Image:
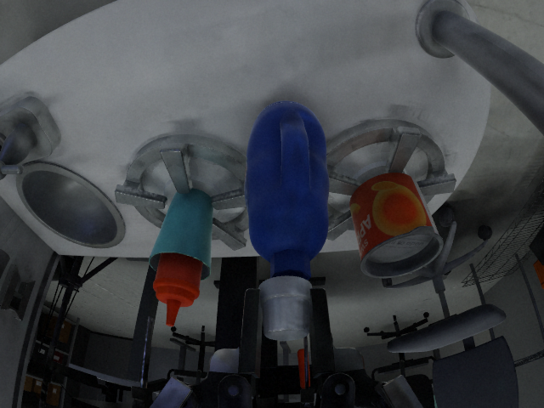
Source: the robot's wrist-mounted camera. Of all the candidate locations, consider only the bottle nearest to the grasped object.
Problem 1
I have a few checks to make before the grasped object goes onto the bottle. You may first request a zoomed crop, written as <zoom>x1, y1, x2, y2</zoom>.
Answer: <zoom>240, 230, 370, 360</zoom>
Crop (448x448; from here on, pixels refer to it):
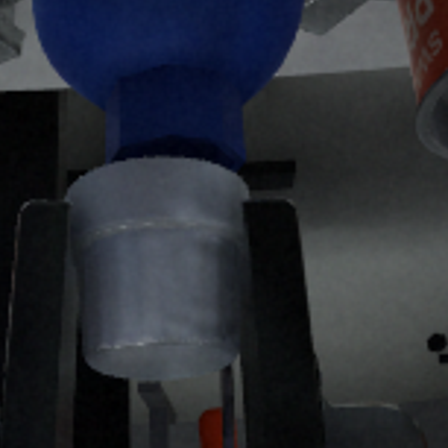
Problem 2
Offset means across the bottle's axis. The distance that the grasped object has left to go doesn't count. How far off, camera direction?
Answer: 2.6 mm too close to the camera.
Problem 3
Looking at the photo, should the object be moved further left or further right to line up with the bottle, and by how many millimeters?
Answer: Further right, 2.7 mm
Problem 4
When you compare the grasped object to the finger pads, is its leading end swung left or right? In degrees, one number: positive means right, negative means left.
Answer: -1
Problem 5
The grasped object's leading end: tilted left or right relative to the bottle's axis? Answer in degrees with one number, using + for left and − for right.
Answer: 0
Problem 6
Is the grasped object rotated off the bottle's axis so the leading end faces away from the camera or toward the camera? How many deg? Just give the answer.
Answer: Away, 3 deg
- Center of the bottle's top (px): [175, 166]
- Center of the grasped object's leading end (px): [156, 197]
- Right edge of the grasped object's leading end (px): [248, 192]
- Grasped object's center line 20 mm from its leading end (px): [160, 337]
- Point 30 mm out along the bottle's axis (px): [183, 375]
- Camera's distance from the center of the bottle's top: 13.3 cm
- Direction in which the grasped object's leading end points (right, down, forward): [0.00, -0.73, 0.69]
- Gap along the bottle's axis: 5.6 mm
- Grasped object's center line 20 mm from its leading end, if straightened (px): [160, 339]
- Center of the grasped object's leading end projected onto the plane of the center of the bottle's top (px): [155, 159]
